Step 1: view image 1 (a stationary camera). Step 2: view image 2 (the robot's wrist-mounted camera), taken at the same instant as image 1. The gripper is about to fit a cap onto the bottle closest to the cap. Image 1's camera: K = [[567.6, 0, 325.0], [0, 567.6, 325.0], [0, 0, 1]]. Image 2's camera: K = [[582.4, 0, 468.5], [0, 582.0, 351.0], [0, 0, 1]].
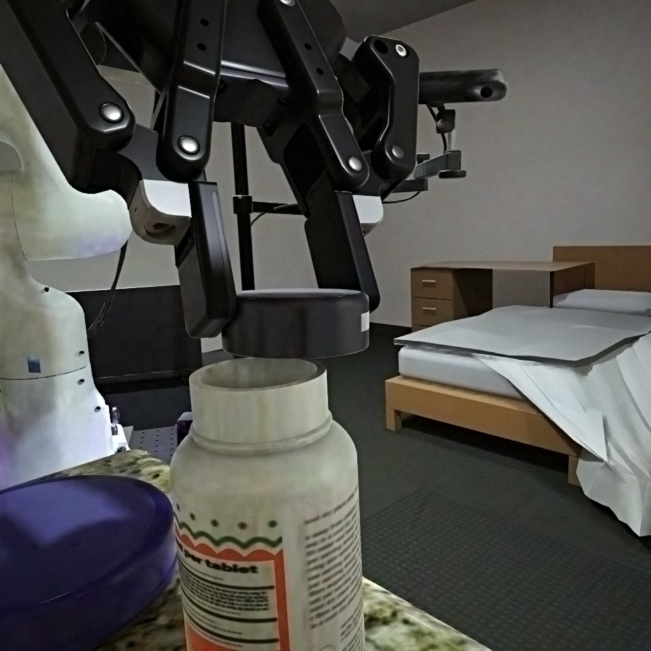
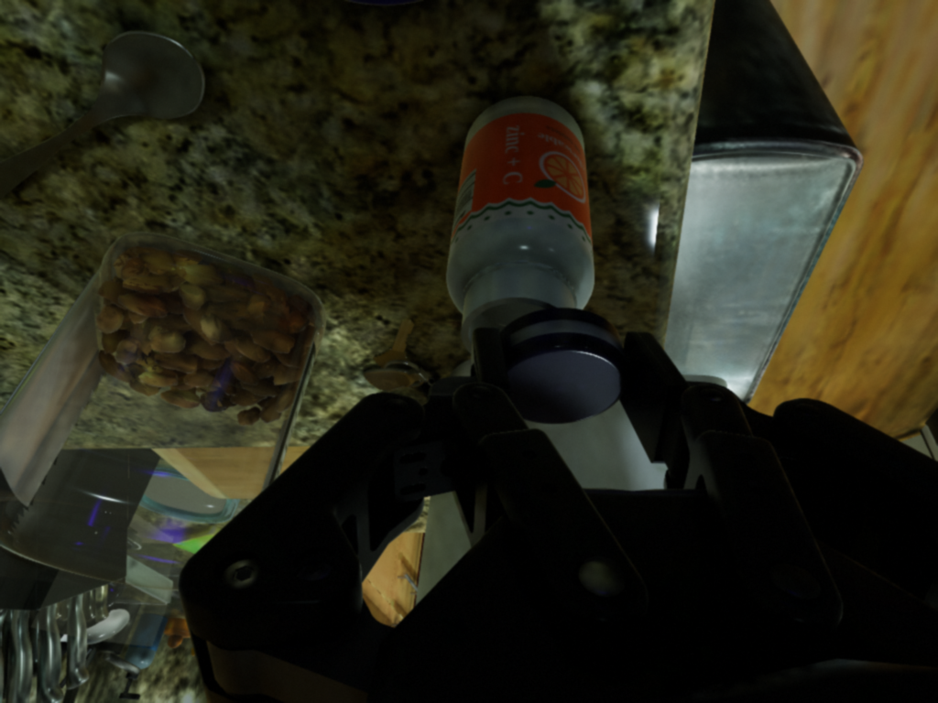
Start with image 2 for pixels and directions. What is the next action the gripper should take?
Swing the cap's tail end 4° to the left, pivoting on its leading end. Move the cap 11.7 mm to the left and 1.0 mm toward the viewer. Then slide it straight on.
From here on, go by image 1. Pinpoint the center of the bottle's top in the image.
(258, 371)
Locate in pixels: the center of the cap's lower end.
(295, 346)
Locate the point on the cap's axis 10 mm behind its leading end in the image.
(295, 309)
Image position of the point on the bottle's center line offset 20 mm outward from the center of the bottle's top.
(252, 296)
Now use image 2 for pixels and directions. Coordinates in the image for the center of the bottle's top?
(517, 336)
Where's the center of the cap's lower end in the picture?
(555, 351)
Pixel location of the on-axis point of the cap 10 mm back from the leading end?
(558, 377)
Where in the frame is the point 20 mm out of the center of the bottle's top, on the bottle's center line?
(515, 389)
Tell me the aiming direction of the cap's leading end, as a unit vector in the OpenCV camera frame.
[0.01, -0.77, 0.64]
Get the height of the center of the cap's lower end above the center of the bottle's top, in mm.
4.9
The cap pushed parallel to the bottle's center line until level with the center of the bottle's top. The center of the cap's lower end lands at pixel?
(555, 339)
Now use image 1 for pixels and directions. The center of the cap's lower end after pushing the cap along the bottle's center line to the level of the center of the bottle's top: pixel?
(296, 363)
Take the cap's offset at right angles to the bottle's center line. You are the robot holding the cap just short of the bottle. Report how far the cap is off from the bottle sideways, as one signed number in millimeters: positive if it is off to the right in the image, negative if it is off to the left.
+10.4 mm
